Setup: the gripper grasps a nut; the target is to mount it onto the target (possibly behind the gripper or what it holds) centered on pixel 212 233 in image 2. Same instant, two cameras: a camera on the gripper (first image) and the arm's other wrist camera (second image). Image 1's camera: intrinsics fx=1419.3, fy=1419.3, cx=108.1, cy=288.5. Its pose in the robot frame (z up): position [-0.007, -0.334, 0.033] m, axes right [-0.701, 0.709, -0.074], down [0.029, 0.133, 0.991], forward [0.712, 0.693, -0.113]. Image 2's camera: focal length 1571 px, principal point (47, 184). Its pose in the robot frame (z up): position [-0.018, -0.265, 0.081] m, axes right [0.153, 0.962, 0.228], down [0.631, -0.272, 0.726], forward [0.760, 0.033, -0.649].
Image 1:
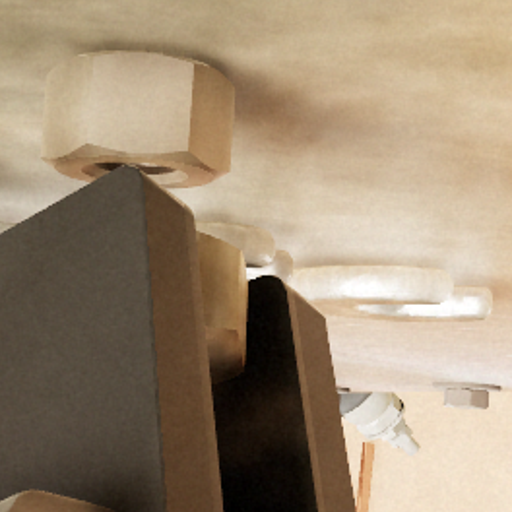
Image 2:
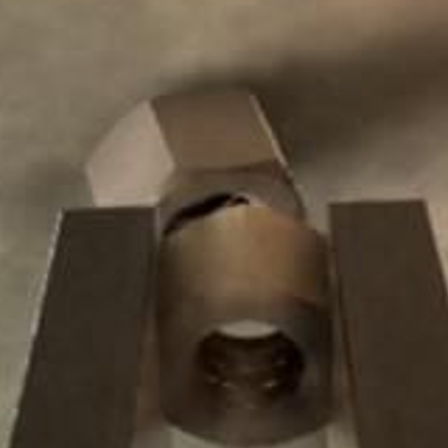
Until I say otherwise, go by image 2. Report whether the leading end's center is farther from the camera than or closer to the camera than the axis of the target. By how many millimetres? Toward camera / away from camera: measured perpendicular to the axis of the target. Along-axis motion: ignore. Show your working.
Image 2: leading end at (246, 289), target at (212, 233)
Image 1: leading end at (159, 268), target at (135, 173)
Let g be the gap along the axis, d the offset away from image 2's camera, and s the offset to the right in image 2
s ≈ 0.8 mm
In image 2 it looks 4.6 mm out along the axis: 0.8 g + 0.6 d = 4.6
In image 1 it looks 2.6 mm across the axis (right is positive): -0.58 d + 0.81 s = 2.6
Solving: g = 8.3 mm, d = -3.4 mm
So: 3.4 mm closer

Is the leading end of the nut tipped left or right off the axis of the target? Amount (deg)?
13 degrees right

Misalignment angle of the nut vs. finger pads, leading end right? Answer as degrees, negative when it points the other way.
0

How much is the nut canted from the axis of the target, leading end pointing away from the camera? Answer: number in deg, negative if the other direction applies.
18
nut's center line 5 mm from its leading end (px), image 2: (247, 336)
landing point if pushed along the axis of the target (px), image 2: (212, 204)
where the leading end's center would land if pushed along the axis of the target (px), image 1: (166, 170)
